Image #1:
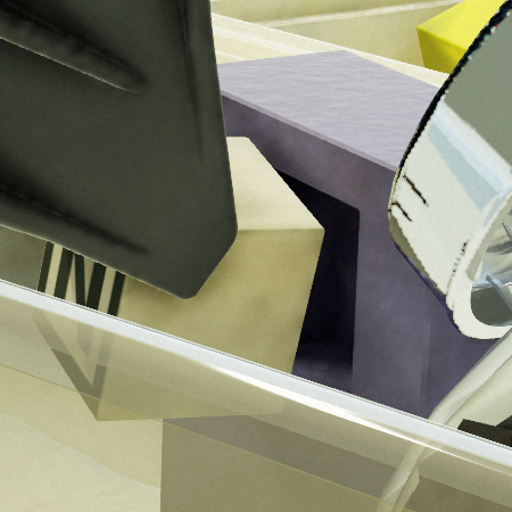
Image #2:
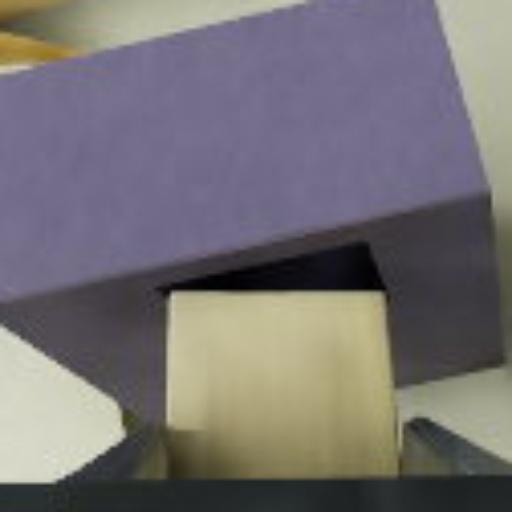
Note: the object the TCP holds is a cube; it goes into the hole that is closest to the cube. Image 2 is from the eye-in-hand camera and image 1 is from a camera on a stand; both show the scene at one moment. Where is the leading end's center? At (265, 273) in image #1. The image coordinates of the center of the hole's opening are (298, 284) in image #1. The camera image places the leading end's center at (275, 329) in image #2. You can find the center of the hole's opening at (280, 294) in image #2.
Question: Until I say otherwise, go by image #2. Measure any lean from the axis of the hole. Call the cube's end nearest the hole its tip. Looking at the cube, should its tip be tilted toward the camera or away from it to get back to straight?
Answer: toward
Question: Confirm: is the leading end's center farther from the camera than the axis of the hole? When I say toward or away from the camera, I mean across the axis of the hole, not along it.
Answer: no
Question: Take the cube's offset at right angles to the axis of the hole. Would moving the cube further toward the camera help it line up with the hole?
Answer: No
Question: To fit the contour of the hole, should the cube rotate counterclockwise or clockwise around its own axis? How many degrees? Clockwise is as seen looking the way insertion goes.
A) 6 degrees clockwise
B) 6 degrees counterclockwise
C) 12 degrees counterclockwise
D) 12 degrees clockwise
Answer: C
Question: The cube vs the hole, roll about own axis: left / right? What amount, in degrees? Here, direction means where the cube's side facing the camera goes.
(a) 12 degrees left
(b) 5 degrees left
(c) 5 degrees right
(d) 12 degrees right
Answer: d
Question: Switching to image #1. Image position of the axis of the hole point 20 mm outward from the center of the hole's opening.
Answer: (182, 303)
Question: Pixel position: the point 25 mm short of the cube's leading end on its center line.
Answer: (109, 276)
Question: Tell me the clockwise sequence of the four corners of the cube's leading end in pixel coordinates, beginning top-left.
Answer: (249, 136), (327, 228), (283, 414), (209, 315)
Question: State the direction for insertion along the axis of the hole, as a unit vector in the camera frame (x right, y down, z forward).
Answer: [0.83, -0.12, 0.55]
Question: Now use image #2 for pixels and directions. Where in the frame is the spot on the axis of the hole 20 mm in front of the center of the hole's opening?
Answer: (305, 448)
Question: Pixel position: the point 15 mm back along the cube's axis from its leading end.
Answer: (278, 448)
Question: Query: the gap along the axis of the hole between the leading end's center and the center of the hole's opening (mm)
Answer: 5.0 mm
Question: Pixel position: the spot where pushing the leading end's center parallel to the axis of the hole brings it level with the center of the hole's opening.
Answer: (269, 292)
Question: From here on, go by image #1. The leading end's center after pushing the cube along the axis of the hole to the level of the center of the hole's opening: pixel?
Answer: (294, 269)
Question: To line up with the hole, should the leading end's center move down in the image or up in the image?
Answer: down
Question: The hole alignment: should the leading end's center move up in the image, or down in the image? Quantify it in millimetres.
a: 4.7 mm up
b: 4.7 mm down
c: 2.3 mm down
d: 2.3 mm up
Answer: c
